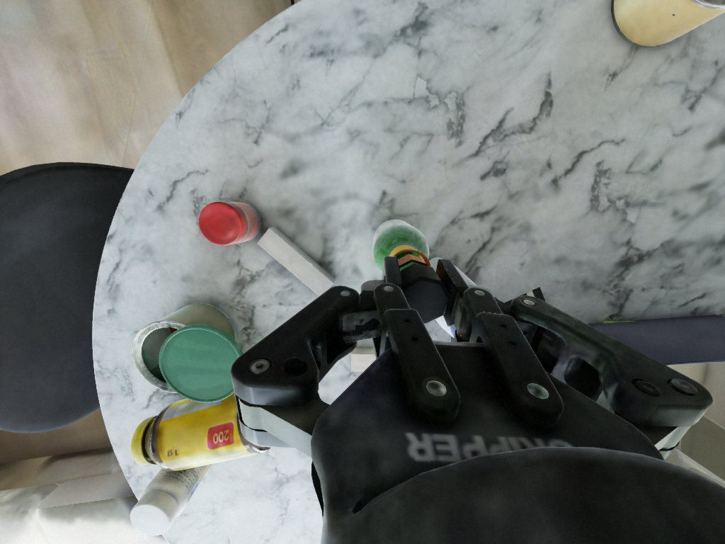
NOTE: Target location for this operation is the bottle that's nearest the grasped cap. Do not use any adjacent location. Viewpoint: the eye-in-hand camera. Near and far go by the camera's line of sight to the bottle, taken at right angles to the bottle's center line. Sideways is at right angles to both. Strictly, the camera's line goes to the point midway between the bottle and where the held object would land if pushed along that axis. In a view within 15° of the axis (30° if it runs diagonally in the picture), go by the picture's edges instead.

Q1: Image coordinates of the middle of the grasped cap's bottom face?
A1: (415, 284)
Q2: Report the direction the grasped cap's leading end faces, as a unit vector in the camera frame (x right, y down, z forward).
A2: [-0.01, -0.37, 0.93]
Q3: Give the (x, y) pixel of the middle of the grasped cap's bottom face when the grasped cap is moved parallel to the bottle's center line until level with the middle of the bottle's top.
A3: (415, 283)
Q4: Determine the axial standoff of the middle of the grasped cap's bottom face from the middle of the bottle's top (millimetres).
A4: 2 mm
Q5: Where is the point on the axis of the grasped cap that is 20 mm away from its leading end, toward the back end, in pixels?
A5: (422, 301)
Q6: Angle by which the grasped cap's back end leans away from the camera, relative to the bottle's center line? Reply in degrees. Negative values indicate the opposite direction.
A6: 9
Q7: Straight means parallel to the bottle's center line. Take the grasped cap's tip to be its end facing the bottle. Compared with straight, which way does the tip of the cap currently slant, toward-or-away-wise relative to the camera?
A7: Toward the camera
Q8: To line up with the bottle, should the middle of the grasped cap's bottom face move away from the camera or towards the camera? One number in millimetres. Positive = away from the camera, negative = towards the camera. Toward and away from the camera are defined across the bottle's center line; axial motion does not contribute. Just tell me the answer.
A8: -3
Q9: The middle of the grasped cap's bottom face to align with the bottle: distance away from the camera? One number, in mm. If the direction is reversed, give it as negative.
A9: -3
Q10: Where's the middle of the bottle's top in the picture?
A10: (413, 278)
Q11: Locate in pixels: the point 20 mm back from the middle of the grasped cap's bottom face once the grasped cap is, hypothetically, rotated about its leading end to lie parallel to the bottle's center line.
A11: (421, 295)
